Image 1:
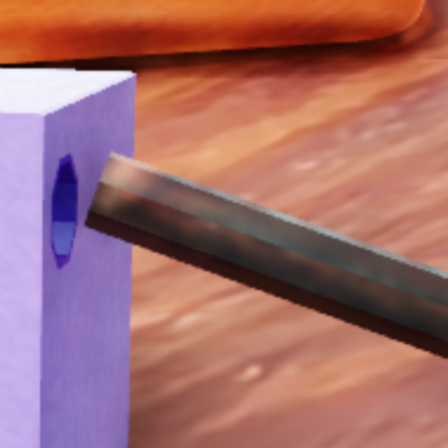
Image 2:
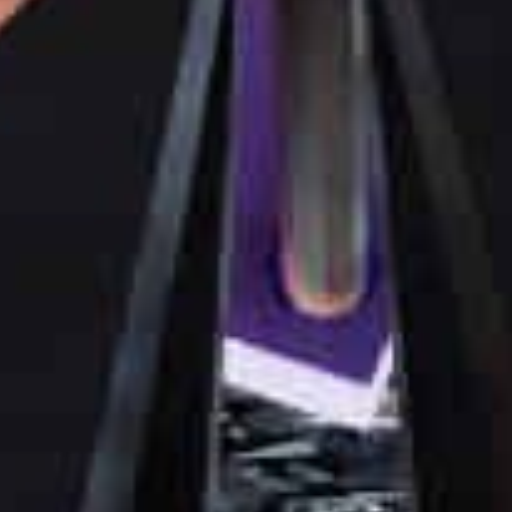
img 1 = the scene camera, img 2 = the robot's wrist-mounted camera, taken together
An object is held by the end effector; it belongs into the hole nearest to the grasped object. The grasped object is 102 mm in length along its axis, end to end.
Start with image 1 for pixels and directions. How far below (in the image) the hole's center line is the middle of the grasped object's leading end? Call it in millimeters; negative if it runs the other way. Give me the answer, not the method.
-2.4
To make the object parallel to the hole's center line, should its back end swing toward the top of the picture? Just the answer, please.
yes
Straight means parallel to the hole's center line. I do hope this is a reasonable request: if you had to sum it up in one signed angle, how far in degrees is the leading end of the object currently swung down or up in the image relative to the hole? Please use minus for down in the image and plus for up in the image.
+17°
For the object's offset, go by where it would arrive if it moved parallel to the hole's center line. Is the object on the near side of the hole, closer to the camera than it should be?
Yes
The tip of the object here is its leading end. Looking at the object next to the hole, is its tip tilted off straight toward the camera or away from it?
Its tip is tilted off toward the camera.
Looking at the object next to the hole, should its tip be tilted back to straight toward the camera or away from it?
Its tip should be tilted back away from the camera.
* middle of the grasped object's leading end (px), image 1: (97, 188)
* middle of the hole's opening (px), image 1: (64, 211)
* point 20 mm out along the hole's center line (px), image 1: (272, 223)
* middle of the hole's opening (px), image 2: (323, 268)
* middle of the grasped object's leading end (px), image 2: (325, 287)
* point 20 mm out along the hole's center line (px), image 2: (319, 220)
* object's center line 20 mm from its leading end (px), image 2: (321, 174)
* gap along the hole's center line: 3.5 mm
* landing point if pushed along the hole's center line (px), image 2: (326, 294)
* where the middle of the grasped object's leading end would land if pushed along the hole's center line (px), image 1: (61, 186)
